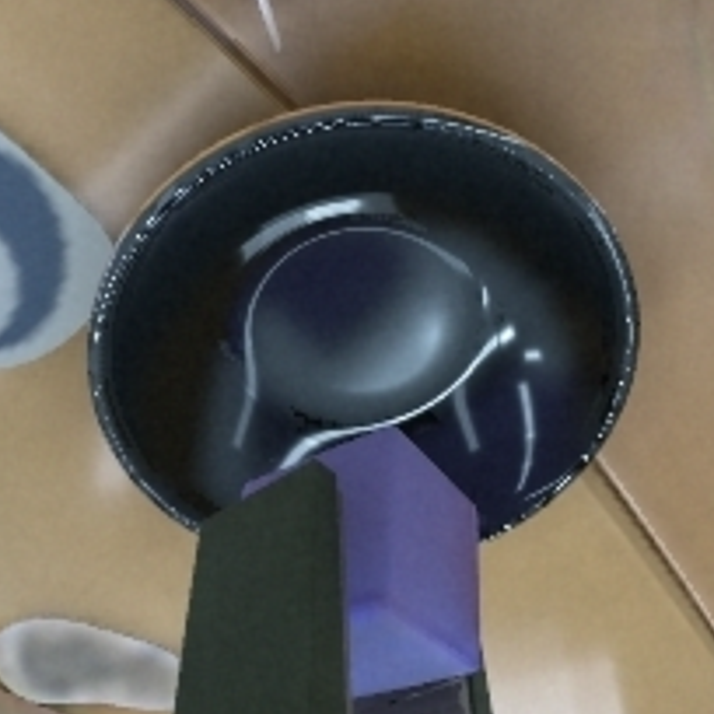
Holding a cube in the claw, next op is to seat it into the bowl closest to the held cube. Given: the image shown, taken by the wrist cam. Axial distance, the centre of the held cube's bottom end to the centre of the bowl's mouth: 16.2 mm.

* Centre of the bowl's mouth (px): (373, 391)
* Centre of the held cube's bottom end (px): (364, 495)
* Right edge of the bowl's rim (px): (631, 355)
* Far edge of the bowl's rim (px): (397, 562)
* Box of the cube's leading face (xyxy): [241, 419, 483, 553]
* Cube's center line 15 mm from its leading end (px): (359, 574)
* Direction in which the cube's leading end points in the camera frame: [0.08, -0.85, 0.53]
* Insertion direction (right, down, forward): [-0.06, -0.73, 0.68]
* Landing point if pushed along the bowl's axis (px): (355, 432)
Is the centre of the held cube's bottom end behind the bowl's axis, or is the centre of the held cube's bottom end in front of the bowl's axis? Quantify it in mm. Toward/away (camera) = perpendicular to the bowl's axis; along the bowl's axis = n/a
8.7 mm behind
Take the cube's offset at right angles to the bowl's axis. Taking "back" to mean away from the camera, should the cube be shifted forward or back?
forward
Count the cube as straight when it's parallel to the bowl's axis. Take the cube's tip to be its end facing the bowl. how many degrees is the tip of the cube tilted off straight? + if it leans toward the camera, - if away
+10°
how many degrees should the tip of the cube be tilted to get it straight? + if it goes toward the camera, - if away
-10°
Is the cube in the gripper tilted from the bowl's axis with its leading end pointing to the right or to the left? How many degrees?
10° right
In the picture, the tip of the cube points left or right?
right
